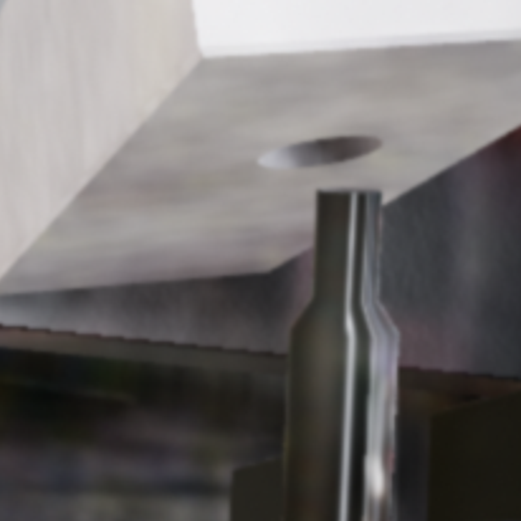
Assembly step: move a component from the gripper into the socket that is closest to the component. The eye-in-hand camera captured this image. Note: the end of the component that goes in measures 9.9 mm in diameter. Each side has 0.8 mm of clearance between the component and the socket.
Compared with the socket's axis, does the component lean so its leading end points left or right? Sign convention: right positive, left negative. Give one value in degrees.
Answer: 11
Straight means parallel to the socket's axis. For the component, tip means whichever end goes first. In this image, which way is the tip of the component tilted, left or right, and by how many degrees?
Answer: Right, 11 degrees
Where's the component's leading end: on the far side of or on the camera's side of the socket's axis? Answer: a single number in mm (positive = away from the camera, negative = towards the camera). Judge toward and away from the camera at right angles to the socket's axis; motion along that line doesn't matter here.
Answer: -0.3
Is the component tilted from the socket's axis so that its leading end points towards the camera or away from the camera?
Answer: Towards
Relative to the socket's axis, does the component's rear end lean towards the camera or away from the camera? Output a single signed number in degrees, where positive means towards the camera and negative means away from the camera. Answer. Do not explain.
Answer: -15
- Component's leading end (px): (349, 190)
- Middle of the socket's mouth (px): (320, 152)
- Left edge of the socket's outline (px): (258, 162)
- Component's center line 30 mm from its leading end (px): (336, 508)
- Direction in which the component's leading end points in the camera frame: [0.02, -0.99, -0.10]
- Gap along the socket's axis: 4.0 mm
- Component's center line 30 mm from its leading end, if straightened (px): (399, 517)
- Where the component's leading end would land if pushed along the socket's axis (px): (342, 148)
